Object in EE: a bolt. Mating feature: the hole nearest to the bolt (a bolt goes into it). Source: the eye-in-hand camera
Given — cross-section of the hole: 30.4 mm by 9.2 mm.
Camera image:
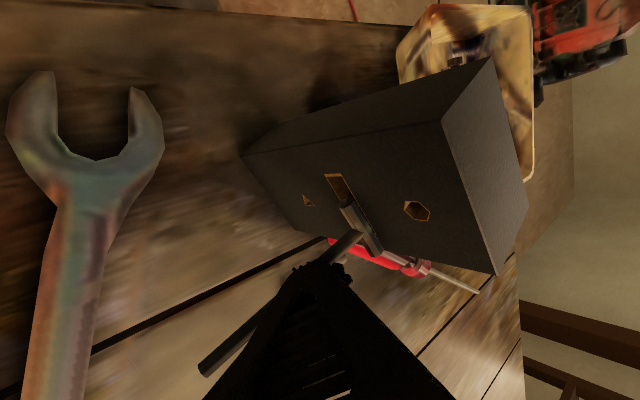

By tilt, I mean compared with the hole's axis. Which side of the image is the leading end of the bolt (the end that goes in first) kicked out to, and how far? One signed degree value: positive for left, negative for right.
-9°
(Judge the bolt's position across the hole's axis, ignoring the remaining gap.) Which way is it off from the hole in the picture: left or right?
Right
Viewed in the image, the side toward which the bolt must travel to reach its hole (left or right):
Left
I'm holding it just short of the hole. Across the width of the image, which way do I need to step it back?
To the left.
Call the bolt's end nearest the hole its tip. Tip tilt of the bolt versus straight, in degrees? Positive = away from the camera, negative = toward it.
-13°
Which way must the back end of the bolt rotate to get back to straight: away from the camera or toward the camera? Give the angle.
Toward the camera, 13°
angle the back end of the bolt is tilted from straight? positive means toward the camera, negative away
-13°
